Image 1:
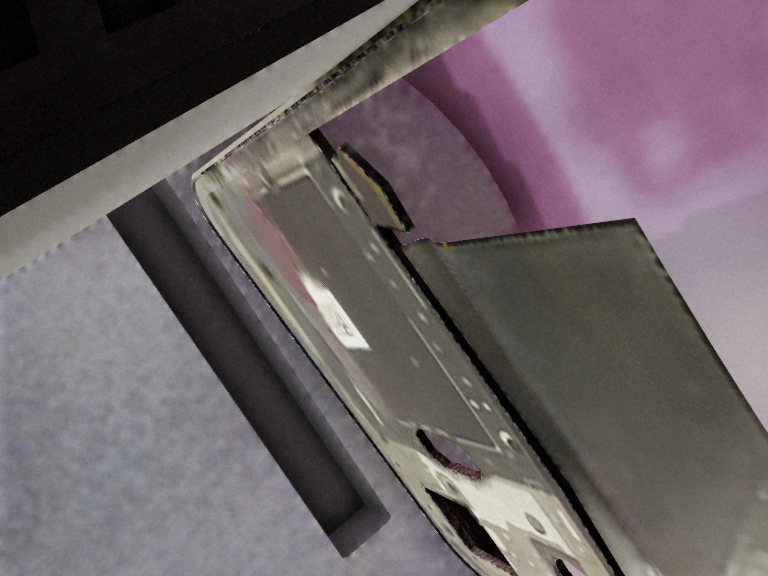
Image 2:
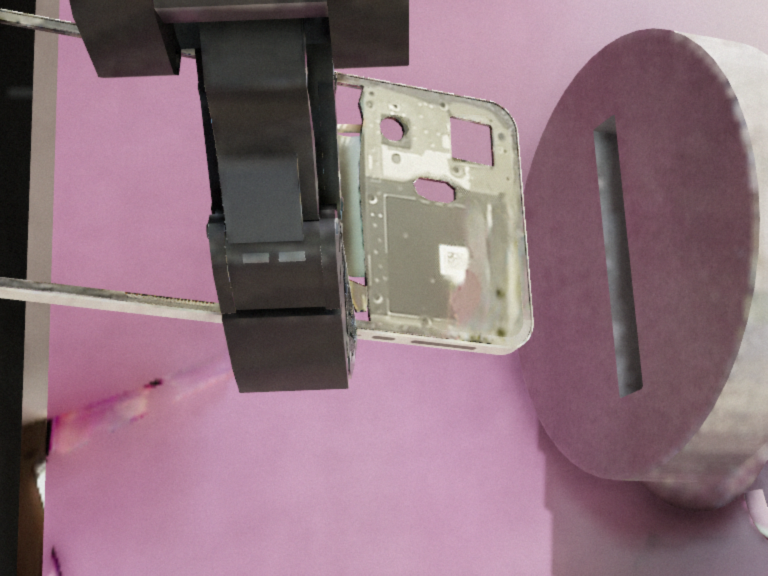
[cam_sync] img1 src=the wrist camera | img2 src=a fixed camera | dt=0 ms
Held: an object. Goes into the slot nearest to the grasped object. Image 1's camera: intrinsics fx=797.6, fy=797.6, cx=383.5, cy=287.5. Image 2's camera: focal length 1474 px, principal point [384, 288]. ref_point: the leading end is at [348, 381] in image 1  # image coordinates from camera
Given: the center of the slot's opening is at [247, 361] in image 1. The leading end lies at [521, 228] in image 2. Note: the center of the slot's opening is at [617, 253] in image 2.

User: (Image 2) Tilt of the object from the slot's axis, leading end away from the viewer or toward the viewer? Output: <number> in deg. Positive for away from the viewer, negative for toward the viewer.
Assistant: -1
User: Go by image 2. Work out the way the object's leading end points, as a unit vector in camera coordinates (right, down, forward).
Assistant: [0.92, 0.12, 0.38]
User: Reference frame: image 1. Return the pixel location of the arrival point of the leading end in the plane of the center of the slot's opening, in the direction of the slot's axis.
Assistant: [295, 373]
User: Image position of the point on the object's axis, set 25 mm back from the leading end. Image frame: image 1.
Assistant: [424, 397]
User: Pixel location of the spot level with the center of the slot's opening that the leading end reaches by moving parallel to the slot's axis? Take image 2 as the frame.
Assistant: [604, 237]
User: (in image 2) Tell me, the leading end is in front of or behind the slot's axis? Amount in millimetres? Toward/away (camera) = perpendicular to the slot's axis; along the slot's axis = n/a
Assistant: 8.1 mm behind
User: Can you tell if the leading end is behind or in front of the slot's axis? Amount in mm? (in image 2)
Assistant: 8.1 mm behind
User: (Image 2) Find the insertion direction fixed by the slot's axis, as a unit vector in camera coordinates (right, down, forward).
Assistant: [0.92, 0.08, 0.39]
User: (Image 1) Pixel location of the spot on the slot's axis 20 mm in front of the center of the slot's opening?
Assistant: [279, 364]
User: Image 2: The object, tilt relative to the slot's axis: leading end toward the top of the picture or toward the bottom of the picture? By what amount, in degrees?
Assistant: 2° down
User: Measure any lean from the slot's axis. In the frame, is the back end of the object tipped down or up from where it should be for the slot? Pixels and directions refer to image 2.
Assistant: up
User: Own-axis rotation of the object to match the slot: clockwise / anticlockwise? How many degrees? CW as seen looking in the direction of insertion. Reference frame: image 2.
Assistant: 4° clockwise
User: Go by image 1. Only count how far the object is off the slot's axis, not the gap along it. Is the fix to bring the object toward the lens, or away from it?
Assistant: Toward the lens, 9.1 mm.
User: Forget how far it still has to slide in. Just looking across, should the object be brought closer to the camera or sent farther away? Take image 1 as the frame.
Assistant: closer
